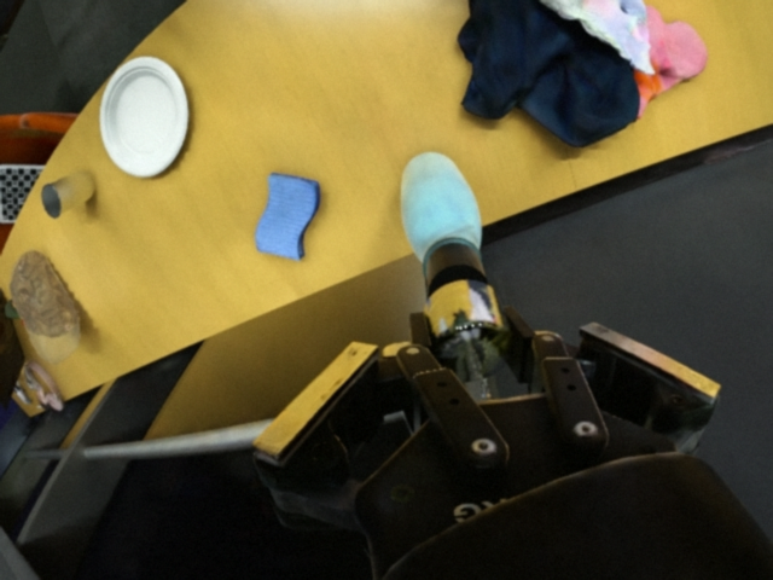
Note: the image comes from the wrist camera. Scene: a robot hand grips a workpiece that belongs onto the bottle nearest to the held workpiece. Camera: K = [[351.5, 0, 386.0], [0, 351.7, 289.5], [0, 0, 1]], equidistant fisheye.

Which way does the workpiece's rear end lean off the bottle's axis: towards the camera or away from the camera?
Away
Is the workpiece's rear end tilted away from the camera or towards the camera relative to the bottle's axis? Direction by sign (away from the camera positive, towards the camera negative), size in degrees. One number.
+6.2
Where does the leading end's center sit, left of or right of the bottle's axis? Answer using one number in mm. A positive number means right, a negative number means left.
-0.3
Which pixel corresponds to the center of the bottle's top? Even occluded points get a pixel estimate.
(458, 291)
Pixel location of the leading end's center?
(462, 311)
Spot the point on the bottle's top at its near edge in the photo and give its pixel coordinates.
(452, 265)
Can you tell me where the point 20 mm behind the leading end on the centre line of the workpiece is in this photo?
(468, 340)
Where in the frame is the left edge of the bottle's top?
(428, 298)
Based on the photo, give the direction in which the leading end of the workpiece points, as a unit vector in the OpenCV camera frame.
[0.02, -0.61, 0.79]
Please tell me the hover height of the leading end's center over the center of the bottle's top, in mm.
21.3
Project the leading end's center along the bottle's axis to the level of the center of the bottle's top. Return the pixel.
(457, 289)
